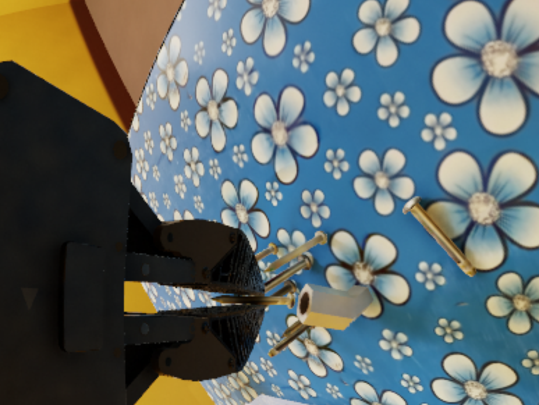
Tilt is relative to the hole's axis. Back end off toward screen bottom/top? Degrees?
Toward screen bottom, 9.4°
